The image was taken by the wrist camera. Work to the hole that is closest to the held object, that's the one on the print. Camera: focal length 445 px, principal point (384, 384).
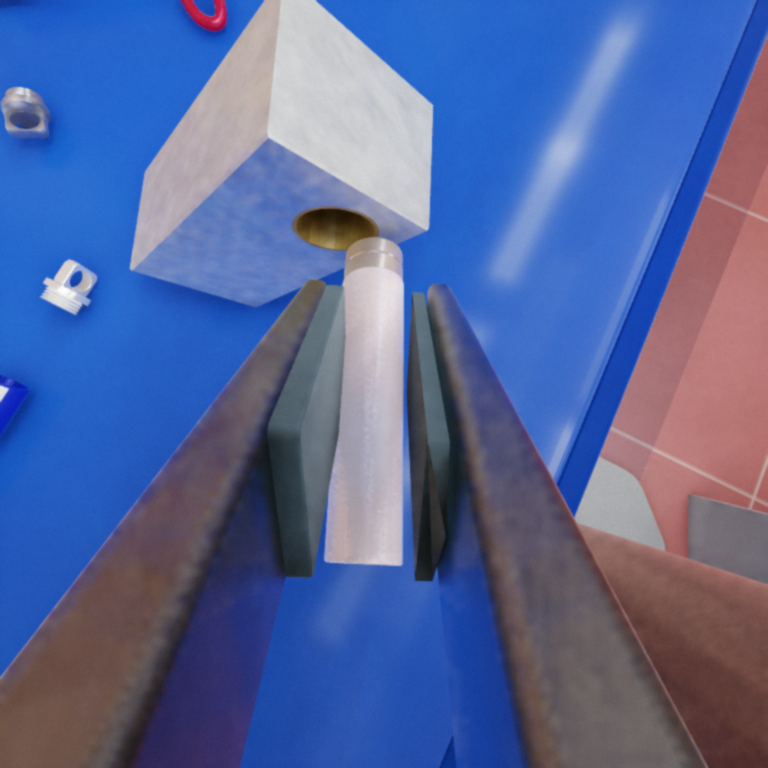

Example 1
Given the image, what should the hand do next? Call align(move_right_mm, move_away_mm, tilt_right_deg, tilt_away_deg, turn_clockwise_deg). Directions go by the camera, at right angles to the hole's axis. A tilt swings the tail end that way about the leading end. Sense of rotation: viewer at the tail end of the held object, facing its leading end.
align(-8.3, -2.2, 1, 13, 0)

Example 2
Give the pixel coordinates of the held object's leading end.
(374, 251)

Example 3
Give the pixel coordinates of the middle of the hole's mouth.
(335, 230)

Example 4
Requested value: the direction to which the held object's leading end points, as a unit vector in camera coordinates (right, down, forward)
[0.04, -0.92, 0.39]

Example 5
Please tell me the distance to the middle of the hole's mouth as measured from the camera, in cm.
9.8 cm

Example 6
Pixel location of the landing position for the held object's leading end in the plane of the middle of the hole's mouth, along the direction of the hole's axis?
(375, 239)

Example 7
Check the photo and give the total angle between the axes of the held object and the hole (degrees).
13°
